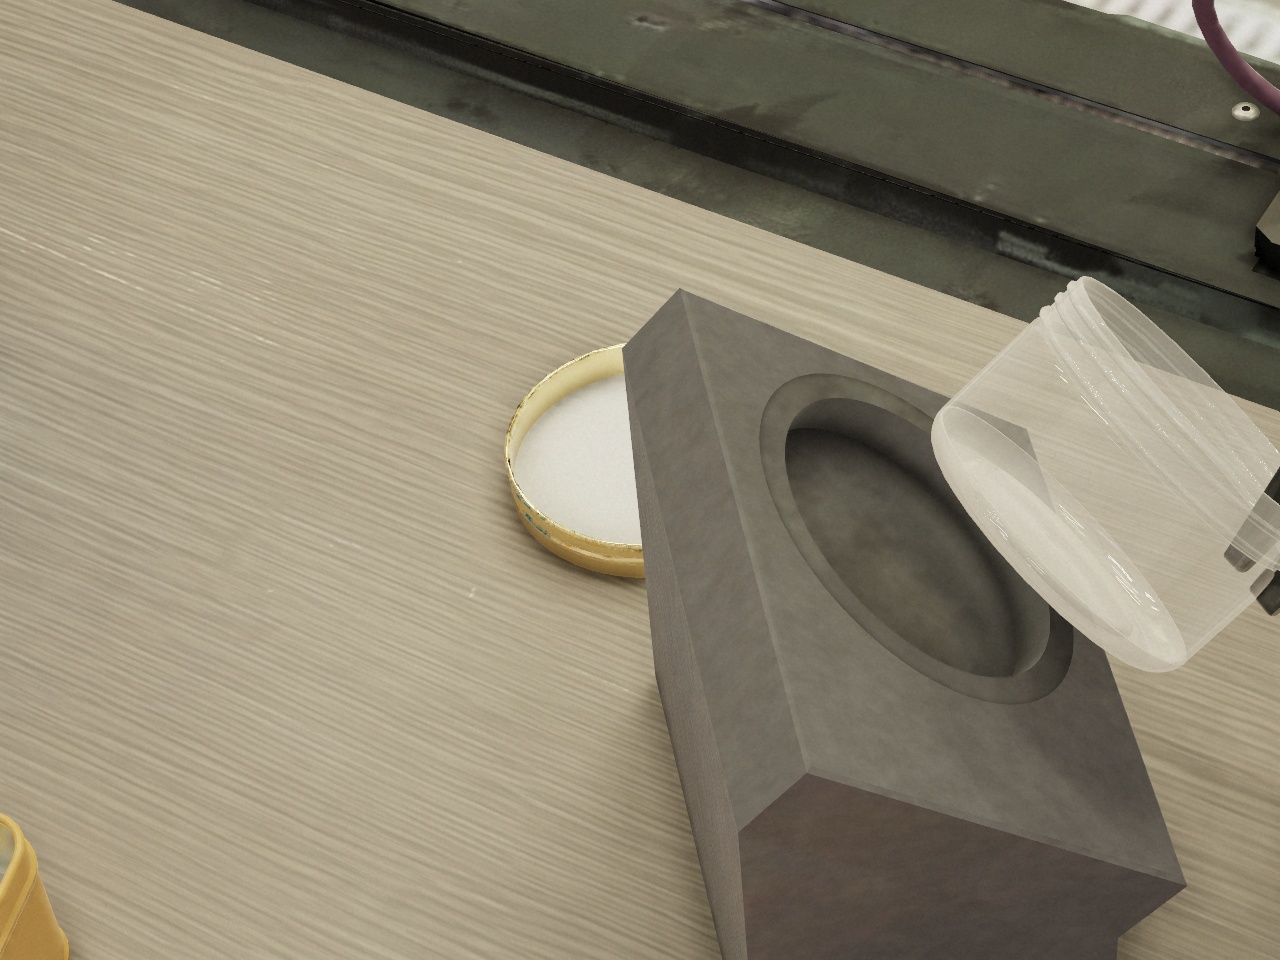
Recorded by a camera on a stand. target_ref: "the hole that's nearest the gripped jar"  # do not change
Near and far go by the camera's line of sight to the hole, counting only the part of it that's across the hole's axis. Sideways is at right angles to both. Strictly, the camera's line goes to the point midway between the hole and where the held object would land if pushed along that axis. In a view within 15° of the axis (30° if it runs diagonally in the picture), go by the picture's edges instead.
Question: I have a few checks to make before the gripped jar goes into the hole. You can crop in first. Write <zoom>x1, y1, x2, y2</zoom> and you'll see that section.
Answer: <zoom>570, 250, 1280, 960</zoom>
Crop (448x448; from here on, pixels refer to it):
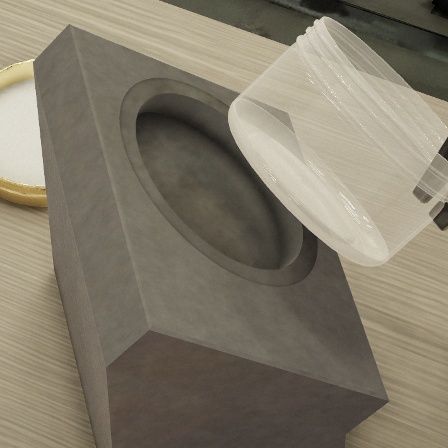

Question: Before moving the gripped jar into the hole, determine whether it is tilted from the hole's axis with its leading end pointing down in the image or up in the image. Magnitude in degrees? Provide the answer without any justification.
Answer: Down, 1.3°

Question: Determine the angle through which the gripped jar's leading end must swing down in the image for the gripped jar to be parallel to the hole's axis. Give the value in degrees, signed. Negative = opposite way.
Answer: -1.3

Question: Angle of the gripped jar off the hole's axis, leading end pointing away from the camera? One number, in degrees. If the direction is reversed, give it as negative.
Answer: -16.6

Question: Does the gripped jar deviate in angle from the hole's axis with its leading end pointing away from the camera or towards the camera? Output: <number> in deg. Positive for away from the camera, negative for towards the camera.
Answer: -16.6
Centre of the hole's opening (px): (220, 179)
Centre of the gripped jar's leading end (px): (297, 191)
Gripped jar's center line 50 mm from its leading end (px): (396, 100)
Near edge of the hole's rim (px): (177, 215)
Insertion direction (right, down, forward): [-0.59, 0.60, 0.54]
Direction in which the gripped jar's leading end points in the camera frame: [-0.68, 0.67, 0.28]
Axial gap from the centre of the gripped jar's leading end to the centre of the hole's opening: 21.9 mm
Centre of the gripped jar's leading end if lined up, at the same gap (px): (258, 145)
